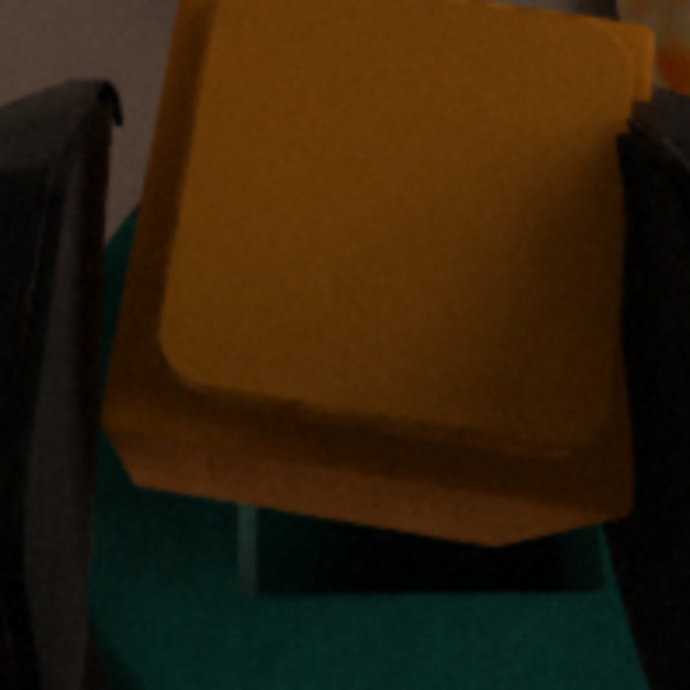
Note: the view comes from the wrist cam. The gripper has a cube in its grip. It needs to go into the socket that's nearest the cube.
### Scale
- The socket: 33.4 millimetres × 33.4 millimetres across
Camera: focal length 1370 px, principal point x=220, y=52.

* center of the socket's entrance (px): x=409, y=410
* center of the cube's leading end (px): x=339, y=330
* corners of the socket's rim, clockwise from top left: x=238, y=253, x=563, y=244, x=605, y=592, x=238, y=594
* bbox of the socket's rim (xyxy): [238, 244, 605, 594]
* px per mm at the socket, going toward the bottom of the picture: 10.3
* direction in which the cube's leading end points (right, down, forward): [-0.01, 0.38, 0.93]
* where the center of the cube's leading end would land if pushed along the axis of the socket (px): x=341, y=379

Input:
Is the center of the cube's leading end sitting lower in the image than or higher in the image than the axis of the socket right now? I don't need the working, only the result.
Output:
higher

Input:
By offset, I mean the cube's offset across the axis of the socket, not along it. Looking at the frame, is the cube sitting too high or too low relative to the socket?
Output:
Too high

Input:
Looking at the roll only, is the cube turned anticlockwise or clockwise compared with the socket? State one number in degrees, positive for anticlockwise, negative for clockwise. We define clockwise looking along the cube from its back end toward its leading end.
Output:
-9

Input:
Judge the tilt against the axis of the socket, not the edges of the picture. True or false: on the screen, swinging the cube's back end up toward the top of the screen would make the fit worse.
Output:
False

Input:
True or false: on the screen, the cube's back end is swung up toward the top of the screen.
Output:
False

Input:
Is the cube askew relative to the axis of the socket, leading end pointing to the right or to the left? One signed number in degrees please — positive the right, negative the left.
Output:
-6

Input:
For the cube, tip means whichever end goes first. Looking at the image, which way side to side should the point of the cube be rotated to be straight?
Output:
Right

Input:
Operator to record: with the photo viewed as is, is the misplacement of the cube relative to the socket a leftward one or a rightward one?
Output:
Leftward

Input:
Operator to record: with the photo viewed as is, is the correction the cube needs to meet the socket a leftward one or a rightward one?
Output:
Rightward

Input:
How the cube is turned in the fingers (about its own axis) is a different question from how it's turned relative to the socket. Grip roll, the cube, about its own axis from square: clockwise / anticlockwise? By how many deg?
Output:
9° clockwise
